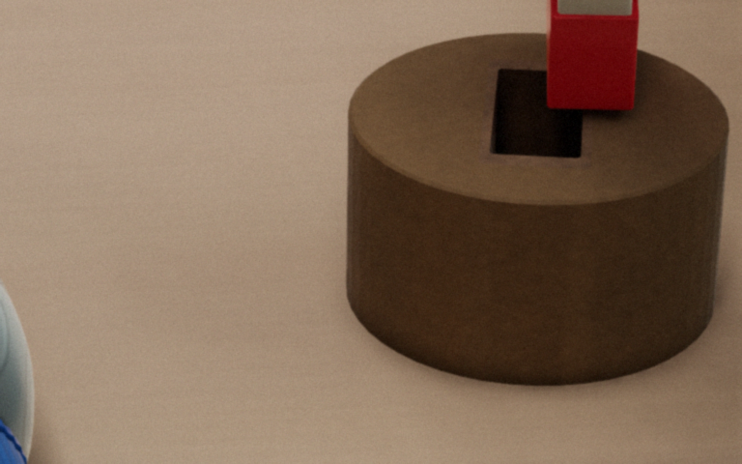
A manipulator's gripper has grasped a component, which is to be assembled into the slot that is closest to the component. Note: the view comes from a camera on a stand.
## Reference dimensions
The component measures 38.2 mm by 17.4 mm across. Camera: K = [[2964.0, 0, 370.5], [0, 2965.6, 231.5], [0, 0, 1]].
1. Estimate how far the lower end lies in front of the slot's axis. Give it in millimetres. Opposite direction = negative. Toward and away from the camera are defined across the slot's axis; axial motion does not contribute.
-17
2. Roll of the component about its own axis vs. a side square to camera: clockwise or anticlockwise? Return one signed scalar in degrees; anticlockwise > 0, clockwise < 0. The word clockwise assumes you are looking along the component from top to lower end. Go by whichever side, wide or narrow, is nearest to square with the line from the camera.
2
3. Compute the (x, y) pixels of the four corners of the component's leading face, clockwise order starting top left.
(546, 9), (628, 11), (633, 111), (547, 109)
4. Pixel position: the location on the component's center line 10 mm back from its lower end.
(590, 17)
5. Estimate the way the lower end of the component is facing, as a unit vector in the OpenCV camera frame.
[0.00, 0.81, 0.59]
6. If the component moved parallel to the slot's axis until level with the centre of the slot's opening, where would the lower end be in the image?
(587, 77)
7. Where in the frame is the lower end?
(588, 59)
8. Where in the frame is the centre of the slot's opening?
(538, 112)
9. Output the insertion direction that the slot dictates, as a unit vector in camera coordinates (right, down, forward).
[-0.01, 0.88, 0.48]
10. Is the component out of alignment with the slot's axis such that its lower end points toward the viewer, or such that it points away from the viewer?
Away
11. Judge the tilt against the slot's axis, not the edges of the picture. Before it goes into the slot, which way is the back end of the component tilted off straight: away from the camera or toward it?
The back end is tilted 7° toward the camera.
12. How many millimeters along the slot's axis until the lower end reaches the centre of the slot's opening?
4 mm
